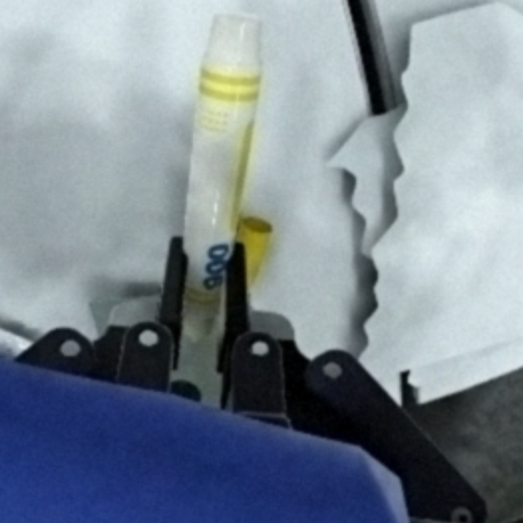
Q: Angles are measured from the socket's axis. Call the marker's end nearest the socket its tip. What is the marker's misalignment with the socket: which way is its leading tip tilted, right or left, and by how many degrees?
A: Right, 4 degrees

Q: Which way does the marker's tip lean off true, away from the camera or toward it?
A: Away

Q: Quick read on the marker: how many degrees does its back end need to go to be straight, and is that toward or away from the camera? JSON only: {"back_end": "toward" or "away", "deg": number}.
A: {"back_end": "away", "deg": 6}
